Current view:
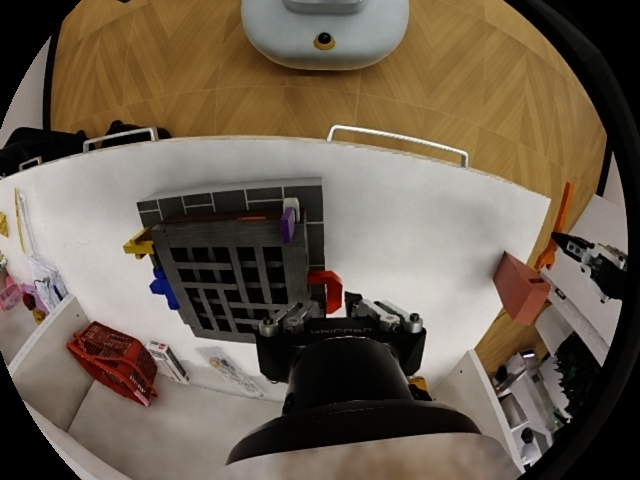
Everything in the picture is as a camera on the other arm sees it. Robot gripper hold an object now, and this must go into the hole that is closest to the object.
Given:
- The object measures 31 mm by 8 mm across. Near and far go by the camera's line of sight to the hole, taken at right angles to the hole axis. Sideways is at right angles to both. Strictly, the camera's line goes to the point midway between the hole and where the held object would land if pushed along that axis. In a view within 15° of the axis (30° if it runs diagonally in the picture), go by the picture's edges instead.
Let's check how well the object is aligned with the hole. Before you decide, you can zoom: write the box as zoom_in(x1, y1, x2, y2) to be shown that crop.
zoom_in(490, 180, 610, 300)
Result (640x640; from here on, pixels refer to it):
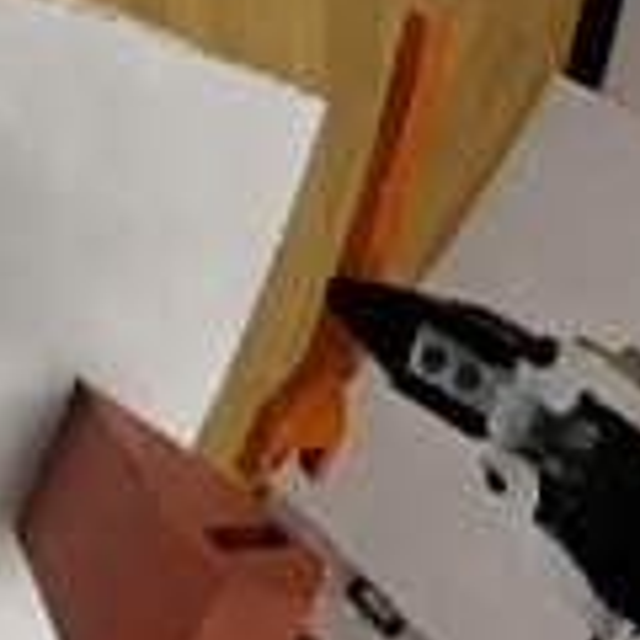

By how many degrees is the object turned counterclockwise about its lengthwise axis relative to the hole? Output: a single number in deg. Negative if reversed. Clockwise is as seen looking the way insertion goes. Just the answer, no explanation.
-5

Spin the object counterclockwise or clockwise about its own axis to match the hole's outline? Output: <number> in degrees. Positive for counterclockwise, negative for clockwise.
5

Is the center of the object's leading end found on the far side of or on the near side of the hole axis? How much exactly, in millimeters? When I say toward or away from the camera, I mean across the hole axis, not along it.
Can't tell exactly from this view: probably between 2 mm to the near side and 13 mm to the far side. I'd look again from closer, or from another side.

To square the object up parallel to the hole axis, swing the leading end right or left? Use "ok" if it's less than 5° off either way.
ok
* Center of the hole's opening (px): [248, 537]
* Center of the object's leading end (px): [279, 475]
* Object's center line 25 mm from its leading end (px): [317, 383]
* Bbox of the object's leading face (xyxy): [232, 466, 323, 485]
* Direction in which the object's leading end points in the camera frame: [0.00, 0.89, 0.46]
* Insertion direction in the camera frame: [-0.04, 0.89, 0.46]
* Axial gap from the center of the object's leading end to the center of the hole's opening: 18 mm
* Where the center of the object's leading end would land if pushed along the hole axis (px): [248, 537]
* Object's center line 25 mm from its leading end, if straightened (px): [319, 383]
